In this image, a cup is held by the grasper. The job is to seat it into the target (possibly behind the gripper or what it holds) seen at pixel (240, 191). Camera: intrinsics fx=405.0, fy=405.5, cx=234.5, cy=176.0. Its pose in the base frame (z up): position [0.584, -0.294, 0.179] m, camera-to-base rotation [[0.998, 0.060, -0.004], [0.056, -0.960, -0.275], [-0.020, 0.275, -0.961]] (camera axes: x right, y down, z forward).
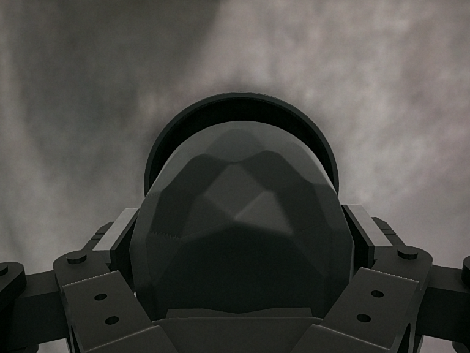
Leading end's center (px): (242, 209)
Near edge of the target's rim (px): (242, 97)
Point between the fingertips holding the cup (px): (242, 229)
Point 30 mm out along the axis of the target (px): (240, 217)
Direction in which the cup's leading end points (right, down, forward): [0.03, -0.30, 0.95]
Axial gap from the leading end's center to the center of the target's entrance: 0.0020 m
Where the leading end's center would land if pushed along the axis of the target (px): (242, 207)
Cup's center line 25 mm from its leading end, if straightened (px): (242, 233)
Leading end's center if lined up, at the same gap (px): (240, 192)
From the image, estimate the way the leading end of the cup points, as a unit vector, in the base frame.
[0.00, 0.03, -1.00]
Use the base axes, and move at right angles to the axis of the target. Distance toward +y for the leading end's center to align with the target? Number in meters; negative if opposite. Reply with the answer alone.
0.0072
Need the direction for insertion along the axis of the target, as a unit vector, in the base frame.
[0.00, 0.00, -1.00]
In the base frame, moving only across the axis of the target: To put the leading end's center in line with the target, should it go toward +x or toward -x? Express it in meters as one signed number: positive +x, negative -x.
-0.0012
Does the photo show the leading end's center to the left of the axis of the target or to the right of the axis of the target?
Right
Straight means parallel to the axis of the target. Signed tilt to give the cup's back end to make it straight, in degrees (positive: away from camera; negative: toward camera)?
-2°
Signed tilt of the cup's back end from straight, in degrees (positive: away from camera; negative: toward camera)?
+2°
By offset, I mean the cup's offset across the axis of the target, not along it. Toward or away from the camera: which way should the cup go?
Toward the camera
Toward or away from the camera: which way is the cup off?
Away from the camera
